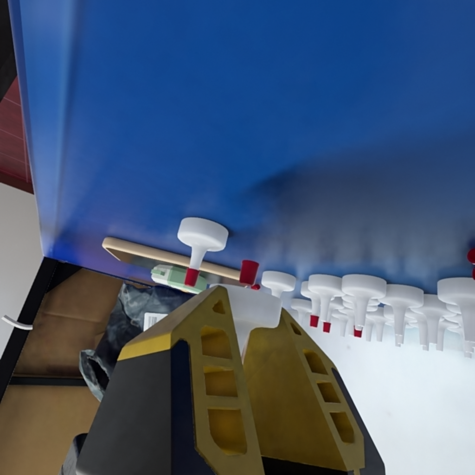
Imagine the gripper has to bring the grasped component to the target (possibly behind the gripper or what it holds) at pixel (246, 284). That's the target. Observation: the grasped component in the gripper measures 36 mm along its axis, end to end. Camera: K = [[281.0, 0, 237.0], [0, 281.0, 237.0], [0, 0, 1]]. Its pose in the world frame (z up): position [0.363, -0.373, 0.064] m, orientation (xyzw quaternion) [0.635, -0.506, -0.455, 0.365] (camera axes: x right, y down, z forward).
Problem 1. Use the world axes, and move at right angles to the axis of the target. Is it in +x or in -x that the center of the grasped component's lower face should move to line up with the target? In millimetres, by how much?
Hard to tell from this view: probably between 12 mm -x and 1 mm -x. I'd look again from closer, or from another side.
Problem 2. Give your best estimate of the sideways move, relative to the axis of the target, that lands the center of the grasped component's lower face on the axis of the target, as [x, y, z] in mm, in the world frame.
[-3.6, 0.4, 0.0]
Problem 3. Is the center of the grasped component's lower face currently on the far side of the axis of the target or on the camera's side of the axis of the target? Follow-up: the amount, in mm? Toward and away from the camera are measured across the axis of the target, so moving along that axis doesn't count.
Unclear from this view: somewhere between 9 mm to the camera's side and 2 mm to the far side. A closer look or another angle would help.
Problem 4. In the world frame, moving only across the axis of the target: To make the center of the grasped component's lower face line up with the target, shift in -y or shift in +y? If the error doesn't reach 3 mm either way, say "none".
none
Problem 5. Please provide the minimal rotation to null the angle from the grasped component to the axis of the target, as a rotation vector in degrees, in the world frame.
[0, 0, 0]
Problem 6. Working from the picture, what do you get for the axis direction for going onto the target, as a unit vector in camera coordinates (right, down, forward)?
[0.21, -0.92, 0.32]
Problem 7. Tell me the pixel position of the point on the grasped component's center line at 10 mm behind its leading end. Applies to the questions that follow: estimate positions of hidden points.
(241, 316)
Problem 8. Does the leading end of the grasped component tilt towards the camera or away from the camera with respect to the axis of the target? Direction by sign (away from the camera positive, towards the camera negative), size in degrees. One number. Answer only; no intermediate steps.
-0.1
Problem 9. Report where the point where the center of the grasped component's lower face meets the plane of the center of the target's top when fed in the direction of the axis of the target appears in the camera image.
(247, 283)
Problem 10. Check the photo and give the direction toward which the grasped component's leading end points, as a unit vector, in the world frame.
[0.00, -0.01, -1.00]
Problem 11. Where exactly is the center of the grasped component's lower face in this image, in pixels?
(245, 293)
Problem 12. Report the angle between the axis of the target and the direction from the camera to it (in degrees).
80.3
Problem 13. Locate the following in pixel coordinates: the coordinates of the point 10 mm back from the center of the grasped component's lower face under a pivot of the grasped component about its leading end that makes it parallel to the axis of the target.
(241, 316)
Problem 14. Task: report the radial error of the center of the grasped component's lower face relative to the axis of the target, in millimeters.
4
